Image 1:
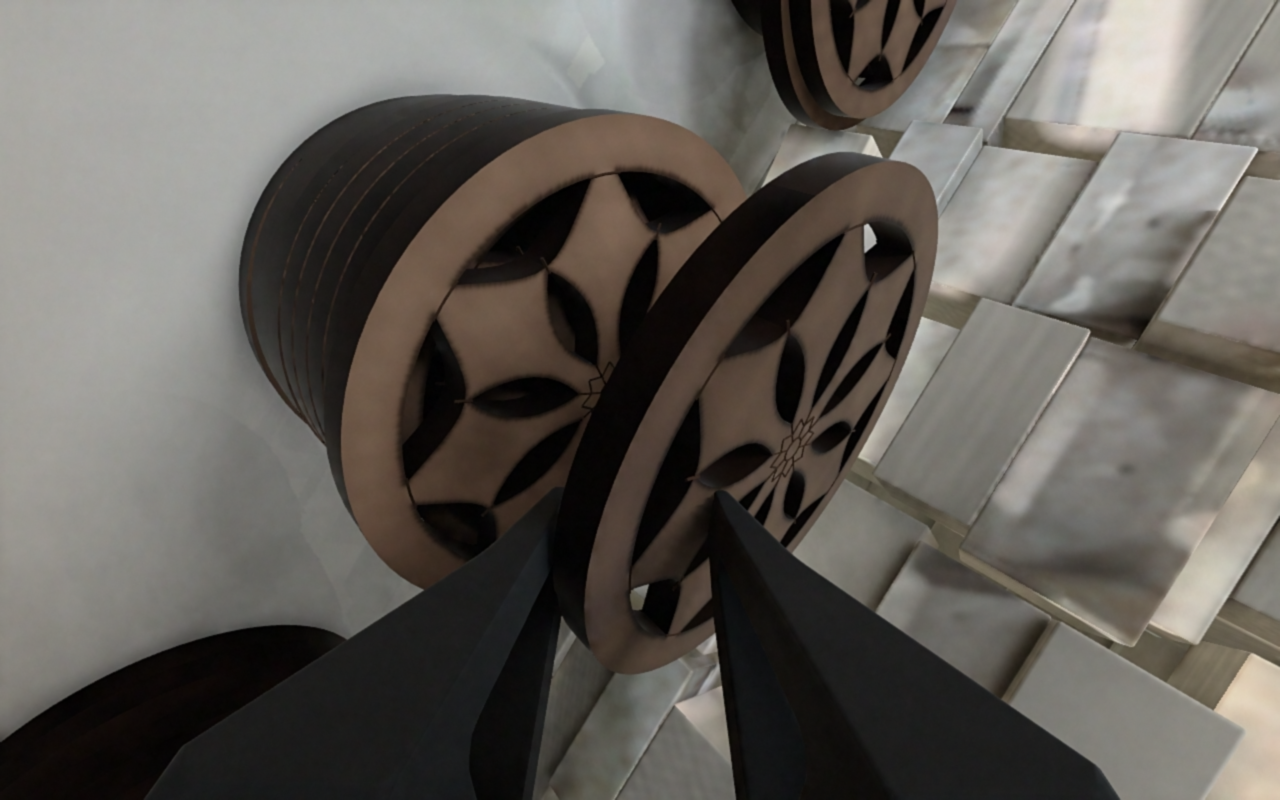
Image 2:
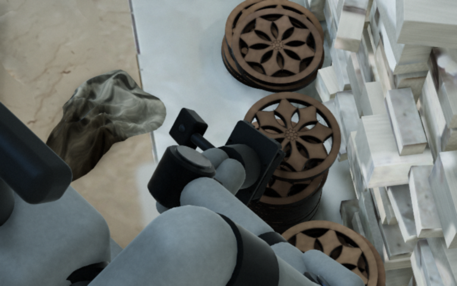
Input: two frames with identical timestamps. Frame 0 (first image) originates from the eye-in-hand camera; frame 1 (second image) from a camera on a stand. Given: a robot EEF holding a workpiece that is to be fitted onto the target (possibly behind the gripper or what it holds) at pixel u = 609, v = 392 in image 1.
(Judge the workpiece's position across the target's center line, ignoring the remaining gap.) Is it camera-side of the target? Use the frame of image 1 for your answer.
No.
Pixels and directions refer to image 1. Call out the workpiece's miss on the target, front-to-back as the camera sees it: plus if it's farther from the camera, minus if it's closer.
+18.8 mm
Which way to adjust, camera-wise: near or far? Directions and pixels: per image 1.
Near.
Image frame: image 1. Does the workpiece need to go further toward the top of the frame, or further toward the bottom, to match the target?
Further toward the bottom
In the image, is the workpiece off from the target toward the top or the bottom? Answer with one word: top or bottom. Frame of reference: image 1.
top
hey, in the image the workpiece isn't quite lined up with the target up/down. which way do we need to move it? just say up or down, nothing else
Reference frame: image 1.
down
